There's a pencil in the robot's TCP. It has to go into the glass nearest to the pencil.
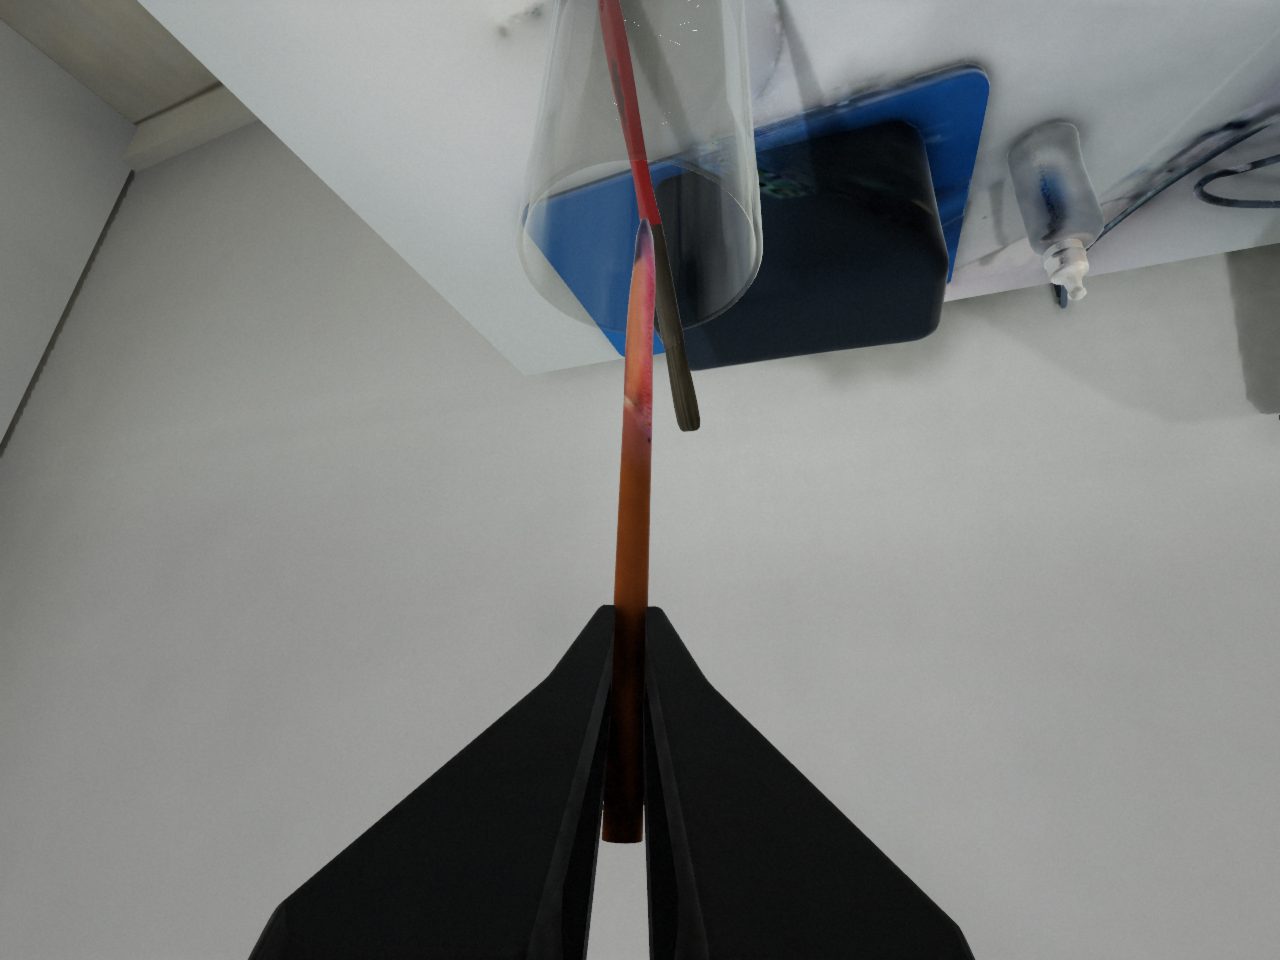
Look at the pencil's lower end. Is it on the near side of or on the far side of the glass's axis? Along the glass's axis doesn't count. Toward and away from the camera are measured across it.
Near side
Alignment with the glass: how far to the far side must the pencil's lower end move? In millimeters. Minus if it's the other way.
22.5
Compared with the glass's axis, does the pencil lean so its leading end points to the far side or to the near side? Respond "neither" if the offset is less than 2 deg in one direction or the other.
Far side
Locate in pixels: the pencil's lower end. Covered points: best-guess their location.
[644, 219]
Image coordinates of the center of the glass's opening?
[639, 263]
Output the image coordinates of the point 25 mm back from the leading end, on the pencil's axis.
[642, 281]
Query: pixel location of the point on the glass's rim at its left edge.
[524, 258]
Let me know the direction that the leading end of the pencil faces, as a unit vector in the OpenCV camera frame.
[0.03, -0.91, 0.42]
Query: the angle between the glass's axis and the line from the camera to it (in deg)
48
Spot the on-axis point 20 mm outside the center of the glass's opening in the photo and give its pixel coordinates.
[637, 312]
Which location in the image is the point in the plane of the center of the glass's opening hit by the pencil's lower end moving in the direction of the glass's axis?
[645, 210]
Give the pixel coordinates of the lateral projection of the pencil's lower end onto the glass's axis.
[638, 271]
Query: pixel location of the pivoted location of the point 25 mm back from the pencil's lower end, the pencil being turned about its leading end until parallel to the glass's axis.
[642, 287]
